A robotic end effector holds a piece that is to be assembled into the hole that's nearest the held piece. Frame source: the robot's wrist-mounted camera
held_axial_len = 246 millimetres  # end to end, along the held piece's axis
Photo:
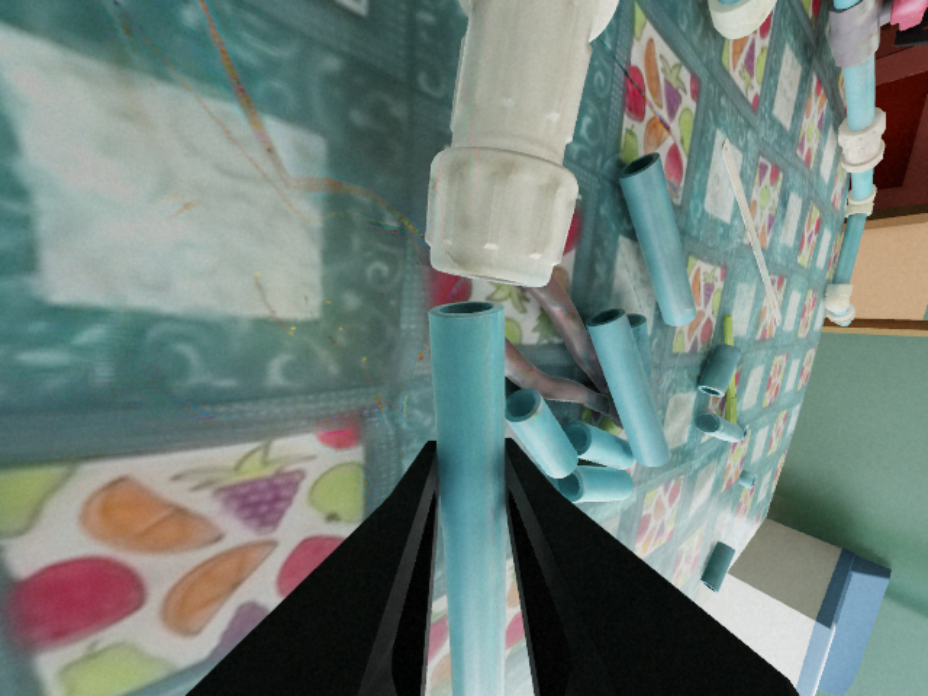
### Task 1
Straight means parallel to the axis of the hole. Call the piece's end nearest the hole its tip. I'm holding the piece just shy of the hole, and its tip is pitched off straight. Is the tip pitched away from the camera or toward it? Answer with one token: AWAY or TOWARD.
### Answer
TOWARD
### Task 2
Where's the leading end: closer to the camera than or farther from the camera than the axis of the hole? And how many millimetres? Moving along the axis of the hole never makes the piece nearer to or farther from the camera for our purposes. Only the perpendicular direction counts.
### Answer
Hard to tell from this view: somewhere between 23.0 mm closer and 7.0 mm farther. A closer look or another angle would help.
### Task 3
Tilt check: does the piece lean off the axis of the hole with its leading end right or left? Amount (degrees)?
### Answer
Left, 11 deg
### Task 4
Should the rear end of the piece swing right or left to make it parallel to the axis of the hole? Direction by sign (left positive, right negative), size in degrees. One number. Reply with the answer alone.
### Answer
11
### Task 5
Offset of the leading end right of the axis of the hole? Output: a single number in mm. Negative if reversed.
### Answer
-4.9
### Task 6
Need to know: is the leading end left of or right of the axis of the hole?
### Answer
Left
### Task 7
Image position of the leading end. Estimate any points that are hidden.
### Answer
[466, 305]
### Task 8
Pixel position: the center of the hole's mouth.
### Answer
[488, 278]
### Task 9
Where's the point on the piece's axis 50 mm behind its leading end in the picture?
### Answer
[471, 462]
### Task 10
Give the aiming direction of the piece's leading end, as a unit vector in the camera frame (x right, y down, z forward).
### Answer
[-0.03, -0.96, -0.28]
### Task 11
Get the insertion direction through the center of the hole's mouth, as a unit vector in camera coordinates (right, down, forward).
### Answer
[0.16, -0.97, -0.17]
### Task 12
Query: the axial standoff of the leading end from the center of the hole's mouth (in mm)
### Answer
8.6 mm
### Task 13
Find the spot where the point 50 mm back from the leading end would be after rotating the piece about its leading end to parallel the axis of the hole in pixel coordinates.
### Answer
[439, 471]
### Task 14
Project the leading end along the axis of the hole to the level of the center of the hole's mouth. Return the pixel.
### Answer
[471, 273]
